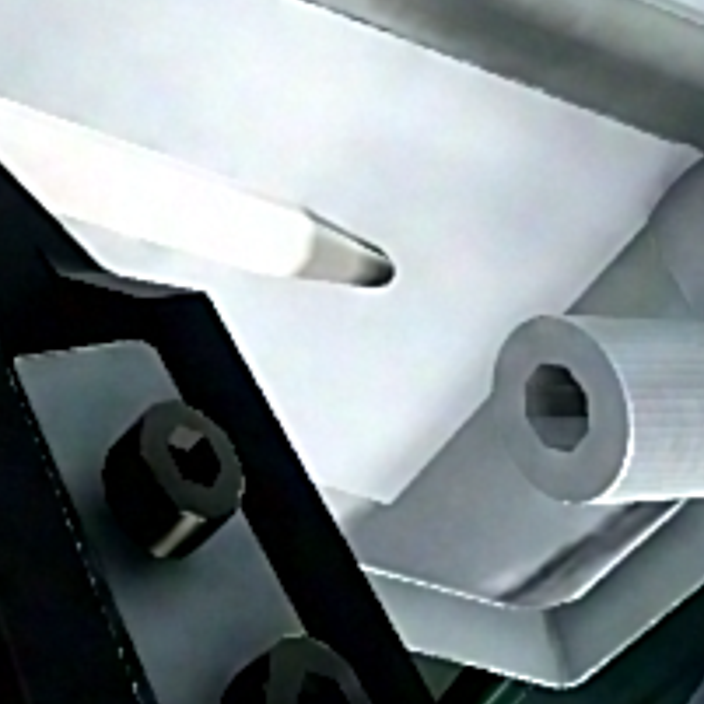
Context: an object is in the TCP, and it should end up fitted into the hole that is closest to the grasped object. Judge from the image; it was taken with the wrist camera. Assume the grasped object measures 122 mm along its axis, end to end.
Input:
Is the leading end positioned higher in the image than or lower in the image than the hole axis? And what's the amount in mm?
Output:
13 mm higher
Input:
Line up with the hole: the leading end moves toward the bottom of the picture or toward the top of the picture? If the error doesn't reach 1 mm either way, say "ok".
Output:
down
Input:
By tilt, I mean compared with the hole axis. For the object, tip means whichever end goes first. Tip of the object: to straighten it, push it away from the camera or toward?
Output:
Toward
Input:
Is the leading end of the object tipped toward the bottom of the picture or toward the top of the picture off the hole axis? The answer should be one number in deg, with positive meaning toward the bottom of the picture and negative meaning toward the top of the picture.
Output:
10
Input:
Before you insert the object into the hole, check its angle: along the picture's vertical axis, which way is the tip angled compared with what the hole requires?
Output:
Down
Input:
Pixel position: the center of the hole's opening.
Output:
x=555, y=406
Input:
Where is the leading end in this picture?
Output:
x=385, y=272
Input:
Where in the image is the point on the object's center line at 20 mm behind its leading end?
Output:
x=236, y=223
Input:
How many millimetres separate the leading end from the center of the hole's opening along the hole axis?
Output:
27 mm
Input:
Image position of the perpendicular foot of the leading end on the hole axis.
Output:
x=368, y=409
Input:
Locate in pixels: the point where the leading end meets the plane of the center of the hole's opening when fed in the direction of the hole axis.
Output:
x=568, y=283
